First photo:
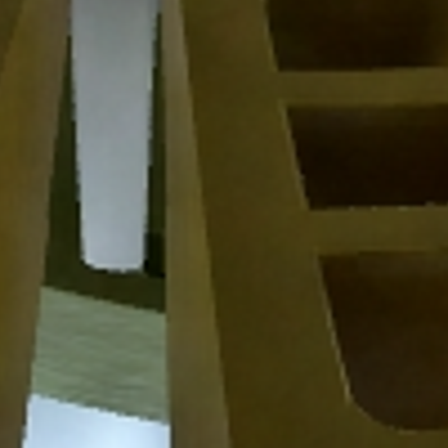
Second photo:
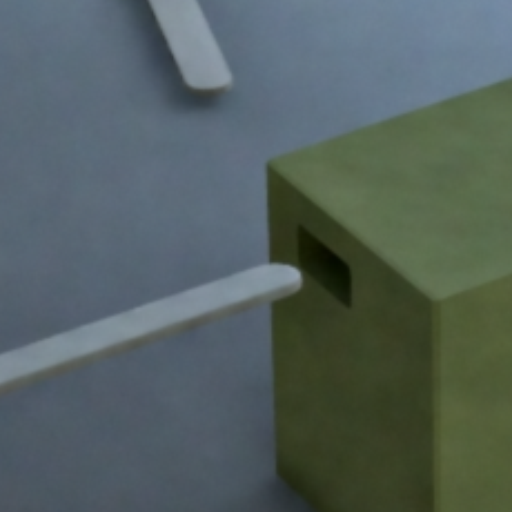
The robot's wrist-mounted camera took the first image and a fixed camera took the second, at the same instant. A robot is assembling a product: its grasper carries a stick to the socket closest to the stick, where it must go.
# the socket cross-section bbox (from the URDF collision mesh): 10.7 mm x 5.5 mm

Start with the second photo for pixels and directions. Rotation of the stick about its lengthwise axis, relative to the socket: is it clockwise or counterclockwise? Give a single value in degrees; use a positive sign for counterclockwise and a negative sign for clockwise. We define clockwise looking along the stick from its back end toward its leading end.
9
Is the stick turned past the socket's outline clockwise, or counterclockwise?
counterclockwise
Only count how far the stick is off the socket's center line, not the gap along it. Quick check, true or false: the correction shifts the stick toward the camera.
False
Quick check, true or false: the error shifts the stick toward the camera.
True
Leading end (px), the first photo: (113, 265)
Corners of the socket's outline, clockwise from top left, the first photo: (136, 230), (227, 248), (217, 289), (125, 270)
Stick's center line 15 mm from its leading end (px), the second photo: (169, 316)
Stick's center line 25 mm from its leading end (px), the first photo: (113, 181)
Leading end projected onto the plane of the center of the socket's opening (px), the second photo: (354, 252)
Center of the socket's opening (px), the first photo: (176, 259)
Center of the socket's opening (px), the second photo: (324, 266)
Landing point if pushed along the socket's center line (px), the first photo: (114, 285)
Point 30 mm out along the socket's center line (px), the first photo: (185, 158)
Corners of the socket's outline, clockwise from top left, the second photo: (296, 221), (350, 267), (351, 311), (298, 265)
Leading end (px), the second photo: (296, 273)
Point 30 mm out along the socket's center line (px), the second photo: (75, 353)
